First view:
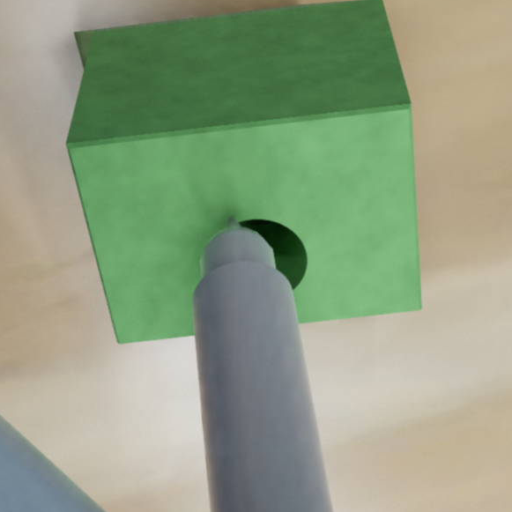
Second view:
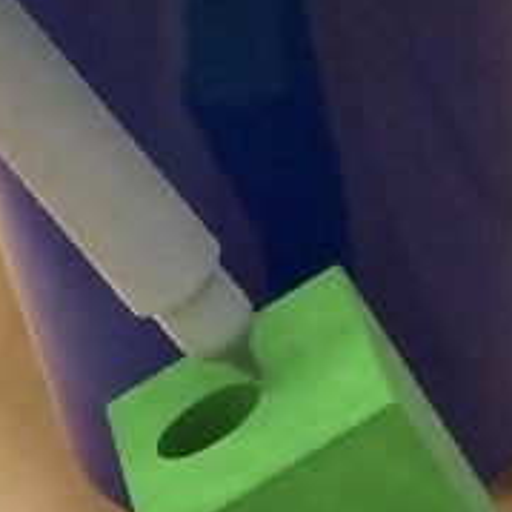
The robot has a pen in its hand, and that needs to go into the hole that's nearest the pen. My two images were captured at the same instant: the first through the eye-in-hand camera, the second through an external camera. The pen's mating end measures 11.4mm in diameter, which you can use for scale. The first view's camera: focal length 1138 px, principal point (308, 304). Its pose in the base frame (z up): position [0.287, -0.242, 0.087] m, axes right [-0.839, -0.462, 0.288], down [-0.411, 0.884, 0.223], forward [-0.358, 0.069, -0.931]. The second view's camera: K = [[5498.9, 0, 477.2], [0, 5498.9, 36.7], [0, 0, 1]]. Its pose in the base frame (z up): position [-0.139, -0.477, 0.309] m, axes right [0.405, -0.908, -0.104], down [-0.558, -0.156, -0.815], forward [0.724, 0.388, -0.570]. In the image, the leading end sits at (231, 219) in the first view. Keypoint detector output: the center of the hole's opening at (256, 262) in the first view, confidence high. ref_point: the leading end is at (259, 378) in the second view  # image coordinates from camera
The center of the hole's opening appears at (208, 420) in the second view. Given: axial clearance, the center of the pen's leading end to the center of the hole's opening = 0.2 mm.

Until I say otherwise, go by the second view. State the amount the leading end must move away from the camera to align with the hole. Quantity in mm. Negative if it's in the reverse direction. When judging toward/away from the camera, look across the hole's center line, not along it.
-2
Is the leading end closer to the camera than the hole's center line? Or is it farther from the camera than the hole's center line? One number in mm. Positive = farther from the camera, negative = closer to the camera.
+2
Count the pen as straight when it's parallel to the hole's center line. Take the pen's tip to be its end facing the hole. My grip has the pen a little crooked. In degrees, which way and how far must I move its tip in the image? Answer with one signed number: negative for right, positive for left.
6°
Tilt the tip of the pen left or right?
Left
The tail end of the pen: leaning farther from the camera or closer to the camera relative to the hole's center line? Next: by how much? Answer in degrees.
4° closer
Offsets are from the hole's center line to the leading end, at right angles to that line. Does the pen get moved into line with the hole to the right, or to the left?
left
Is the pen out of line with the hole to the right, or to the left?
right
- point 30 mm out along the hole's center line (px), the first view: (261, 423)
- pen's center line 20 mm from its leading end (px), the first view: (246, 330)
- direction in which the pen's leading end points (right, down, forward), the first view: [-0.13, -0.66, 0.74]
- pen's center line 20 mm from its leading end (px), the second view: (148, 243)
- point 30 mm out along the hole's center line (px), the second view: (58, 194)
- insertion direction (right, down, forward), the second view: [0.50, 0.80, 0.34]
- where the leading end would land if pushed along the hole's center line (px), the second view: (260, 379)
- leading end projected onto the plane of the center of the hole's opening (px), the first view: (231, 219)
